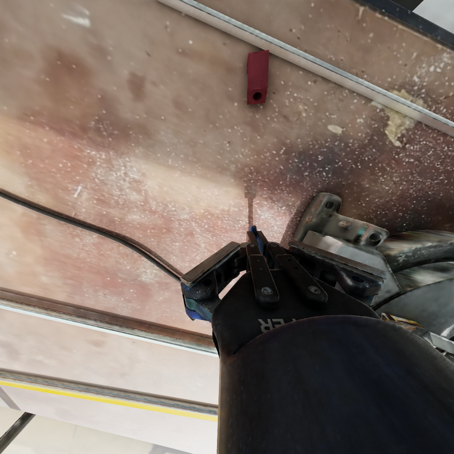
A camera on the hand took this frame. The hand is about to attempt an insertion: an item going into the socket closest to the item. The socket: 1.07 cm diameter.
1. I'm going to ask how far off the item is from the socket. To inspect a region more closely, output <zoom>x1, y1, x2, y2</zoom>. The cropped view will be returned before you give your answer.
<zoom>120, 50, 350, 280</zoom>
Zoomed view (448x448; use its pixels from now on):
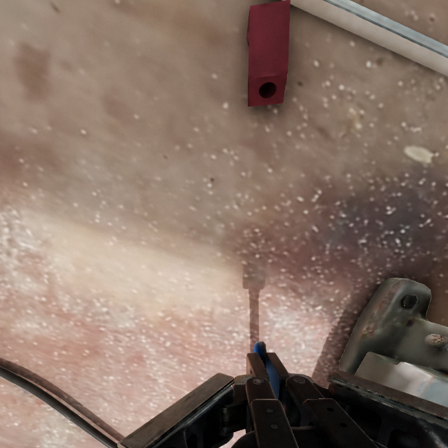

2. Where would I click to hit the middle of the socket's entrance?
(267, 90)

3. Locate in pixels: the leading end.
(259, 341)

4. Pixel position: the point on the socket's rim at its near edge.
(267, 82)

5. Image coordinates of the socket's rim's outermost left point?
(258, 91)

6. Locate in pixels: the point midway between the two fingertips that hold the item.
(259, 366)

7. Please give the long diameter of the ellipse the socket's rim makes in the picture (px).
19 px

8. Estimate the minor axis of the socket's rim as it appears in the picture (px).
15 px

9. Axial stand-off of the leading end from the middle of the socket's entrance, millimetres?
156.1 mm

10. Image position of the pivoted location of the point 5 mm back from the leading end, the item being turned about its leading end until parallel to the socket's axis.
(259, 349)

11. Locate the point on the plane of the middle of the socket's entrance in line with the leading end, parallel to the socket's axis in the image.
(267, 90)

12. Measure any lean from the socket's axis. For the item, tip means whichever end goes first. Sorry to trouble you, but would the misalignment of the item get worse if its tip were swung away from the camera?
Yes

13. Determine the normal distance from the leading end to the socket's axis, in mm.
0.1 mm
